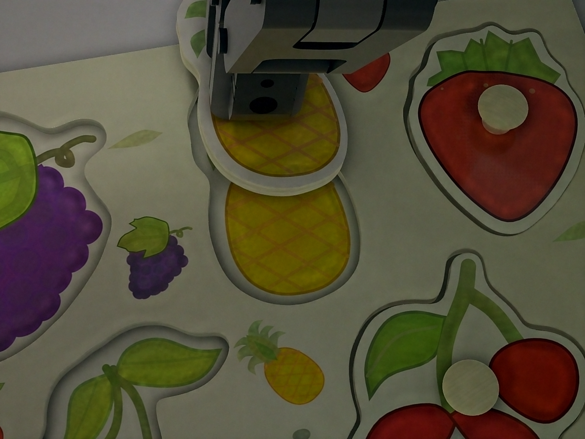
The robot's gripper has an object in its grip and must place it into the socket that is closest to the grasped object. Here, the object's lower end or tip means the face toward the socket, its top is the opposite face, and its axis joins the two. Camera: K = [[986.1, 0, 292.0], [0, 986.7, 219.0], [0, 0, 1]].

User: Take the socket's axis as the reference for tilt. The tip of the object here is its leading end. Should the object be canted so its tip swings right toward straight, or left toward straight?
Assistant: Right

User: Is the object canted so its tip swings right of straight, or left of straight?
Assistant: Left

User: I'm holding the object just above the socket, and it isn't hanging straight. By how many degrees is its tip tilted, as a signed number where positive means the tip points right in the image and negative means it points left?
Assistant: -7°

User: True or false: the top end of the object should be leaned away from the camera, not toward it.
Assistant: False

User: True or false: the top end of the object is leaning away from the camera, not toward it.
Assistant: True

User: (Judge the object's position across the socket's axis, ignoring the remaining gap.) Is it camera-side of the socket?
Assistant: No.

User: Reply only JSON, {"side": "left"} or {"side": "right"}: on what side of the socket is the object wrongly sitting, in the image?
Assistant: {"side": "left"}
